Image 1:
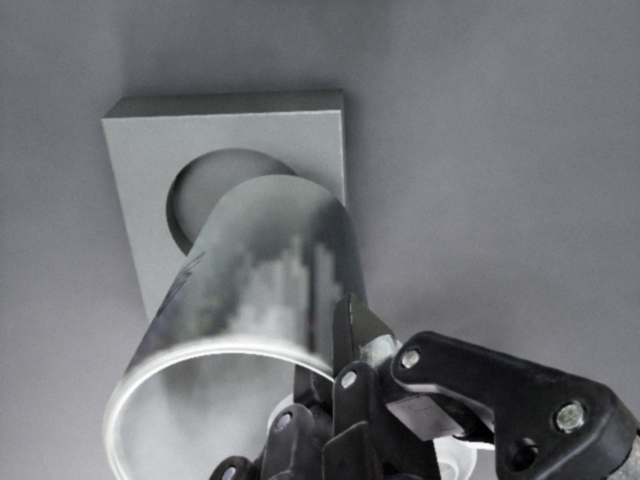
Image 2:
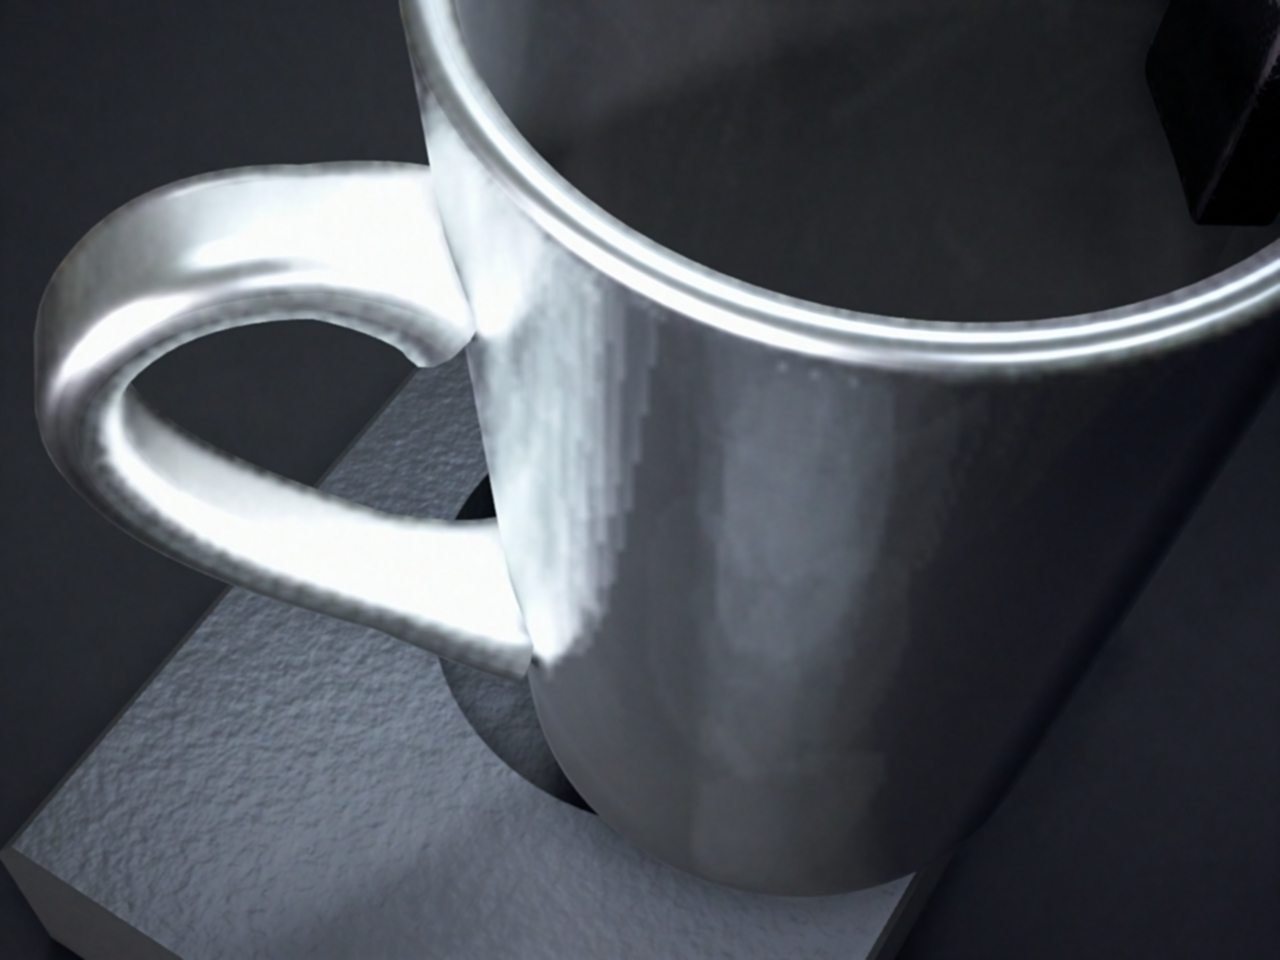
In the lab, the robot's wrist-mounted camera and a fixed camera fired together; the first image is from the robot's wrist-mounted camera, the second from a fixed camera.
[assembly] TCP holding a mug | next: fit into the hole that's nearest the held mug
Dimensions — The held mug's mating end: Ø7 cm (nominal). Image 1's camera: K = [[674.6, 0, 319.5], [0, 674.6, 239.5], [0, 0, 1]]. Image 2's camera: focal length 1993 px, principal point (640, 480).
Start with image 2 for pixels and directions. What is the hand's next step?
Shift the mug 15.0 mm left and 14.1 mm away from the camera. Then slide it straight in.
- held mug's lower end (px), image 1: (281, 241)
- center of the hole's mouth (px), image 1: (241, 219)
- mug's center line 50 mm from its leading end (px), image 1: (271, 305)
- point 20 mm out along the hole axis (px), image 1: (234, 240)
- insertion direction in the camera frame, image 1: [0.06, -0.50, 0.86]
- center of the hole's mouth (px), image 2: (681, 598)
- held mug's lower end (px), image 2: (784, 660)
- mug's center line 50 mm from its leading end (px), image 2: (824, 453)
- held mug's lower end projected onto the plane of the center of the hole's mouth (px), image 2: (779, 696)
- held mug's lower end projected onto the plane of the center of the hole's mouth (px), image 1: (284, 229)
